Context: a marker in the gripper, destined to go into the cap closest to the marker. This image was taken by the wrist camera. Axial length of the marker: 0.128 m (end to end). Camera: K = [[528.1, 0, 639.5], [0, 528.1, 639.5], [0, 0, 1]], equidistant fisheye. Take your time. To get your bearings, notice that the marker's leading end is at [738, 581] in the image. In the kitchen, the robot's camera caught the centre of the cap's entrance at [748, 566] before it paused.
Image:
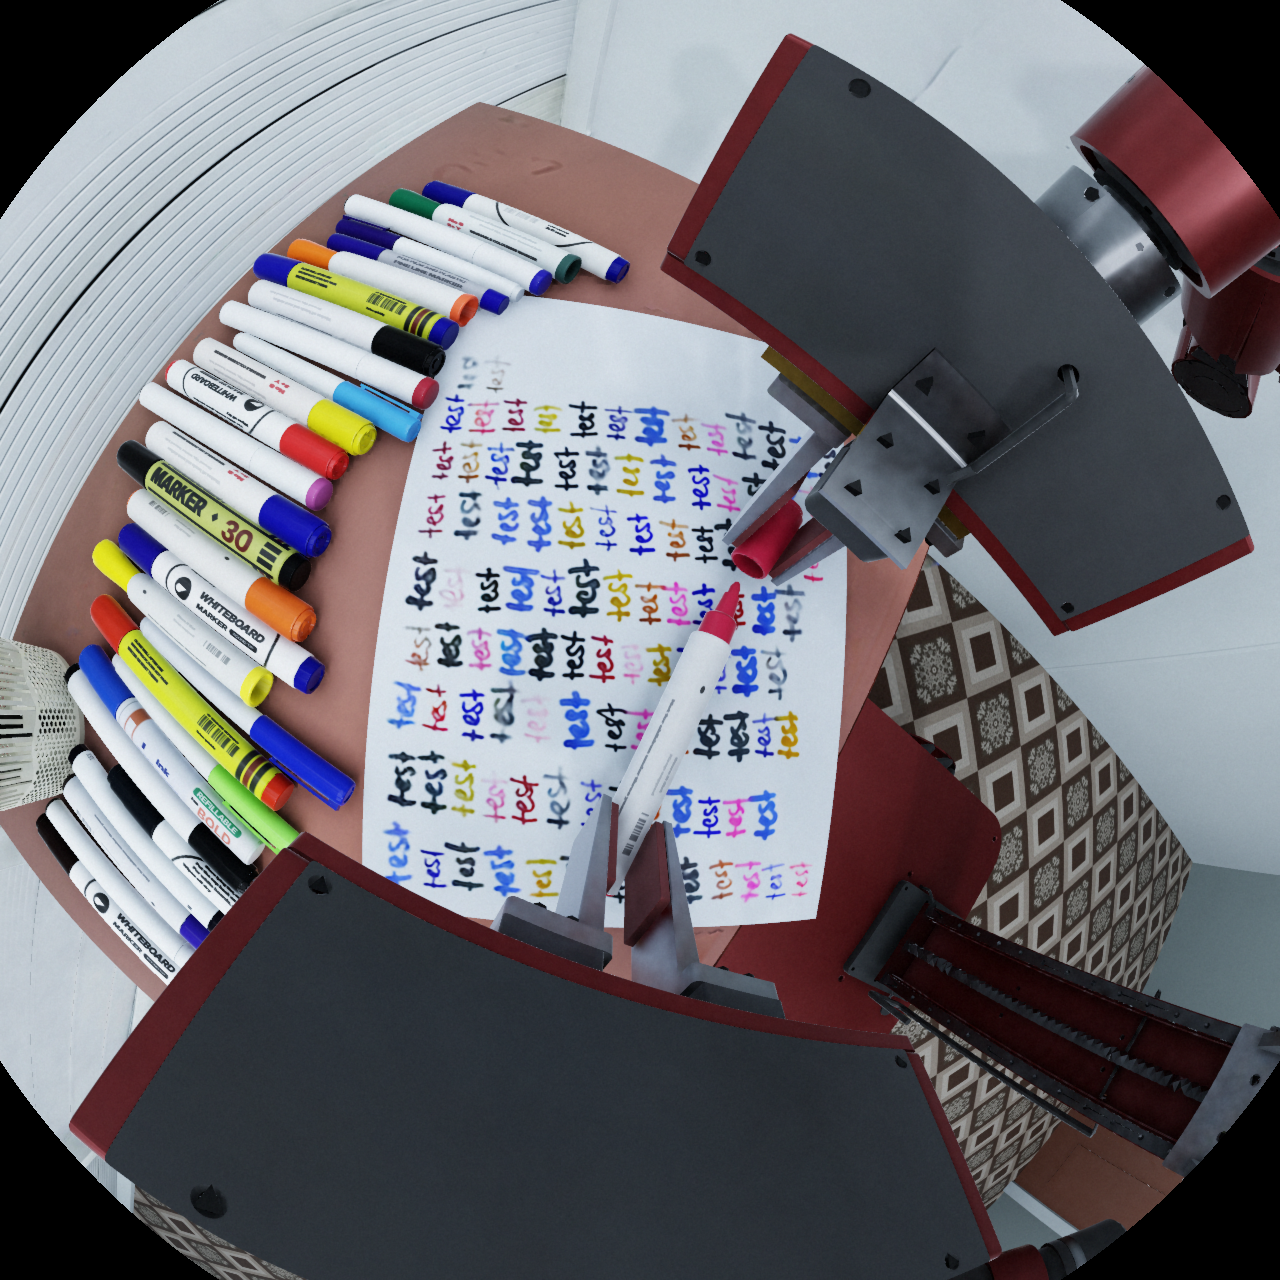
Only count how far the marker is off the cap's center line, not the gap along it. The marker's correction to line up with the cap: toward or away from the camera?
Toward
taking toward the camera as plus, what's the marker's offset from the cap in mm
-5 mm
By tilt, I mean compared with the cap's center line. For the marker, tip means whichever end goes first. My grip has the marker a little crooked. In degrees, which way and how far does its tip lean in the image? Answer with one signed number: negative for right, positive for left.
10°
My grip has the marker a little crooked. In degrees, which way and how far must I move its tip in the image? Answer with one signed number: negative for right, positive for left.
-10°
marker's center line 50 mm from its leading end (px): [686, 696]
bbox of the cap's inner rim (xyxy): [733, 553, 763, 577]
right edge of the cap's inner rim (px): [762, 576]
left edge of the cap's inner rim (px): [733, 555]
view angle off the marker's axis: 67 degrees
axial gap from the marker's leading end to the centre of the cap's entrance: 6 mm
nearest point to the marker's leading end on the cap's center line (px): [740, 577]
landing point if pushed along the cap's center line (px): [745, 570]
